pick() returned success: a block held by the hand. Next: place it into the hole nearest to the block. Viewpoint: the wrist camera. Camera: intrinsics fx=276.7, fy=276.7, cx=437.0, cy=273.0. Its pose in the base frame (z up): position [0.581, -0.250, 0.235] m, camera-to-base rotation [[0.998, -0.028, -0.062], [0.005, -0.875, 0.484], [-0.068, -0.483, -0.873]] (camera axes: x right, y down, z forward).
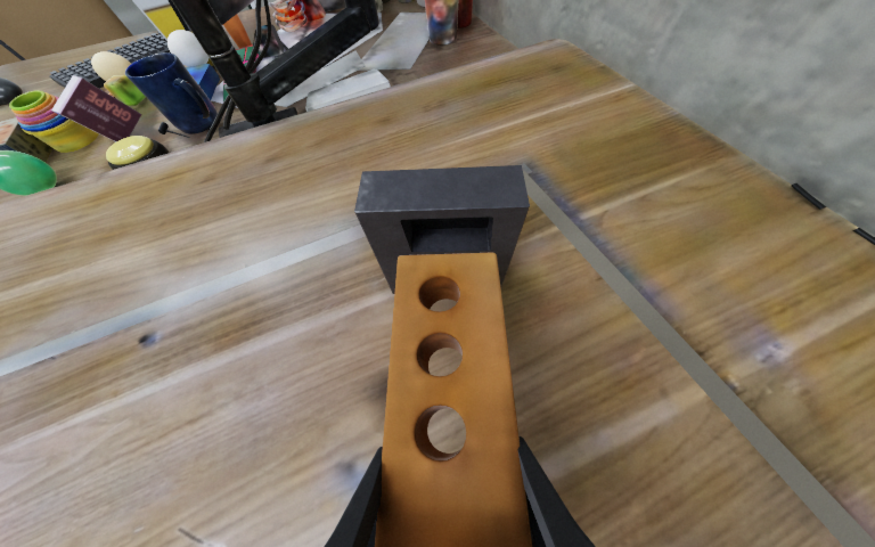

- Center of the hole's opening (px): (448, 236)
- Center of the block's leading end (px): (449, 267)
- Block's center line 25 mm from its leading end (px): (449, 310)
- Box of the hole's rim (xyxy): [400, 216, 496, 252]
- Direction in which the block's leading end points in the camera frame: [0.01, -0.88, 0.47]
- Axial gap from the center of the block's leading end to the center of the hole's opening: 31.3 mm
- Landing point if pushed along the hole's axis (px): (448, 222)
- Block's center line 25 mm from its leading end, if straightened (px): (450, 310)
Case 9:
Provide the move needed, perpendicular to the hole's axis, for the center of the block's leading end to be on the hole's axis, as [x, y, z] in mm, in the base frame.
[-0.4, 0.0, -13.5]
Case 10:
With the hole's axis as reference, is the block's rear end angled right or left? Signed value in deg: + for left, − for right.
+0.2
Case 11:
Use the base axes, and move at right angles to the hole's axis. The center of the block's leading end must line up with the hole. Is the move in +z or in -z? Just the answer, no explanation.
-z
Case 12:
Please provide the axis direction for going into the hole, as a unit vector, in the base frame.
[0.00, 1.00, 0.00]
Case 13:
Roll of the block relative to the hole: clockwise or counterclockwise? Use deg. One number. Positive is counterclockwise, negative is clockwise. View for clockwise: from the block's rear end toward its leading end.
+1.1
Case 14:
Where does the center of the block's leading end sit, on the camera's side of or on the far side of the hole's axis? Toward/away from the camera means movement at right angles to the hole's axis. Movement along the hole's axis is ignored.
Camera's side
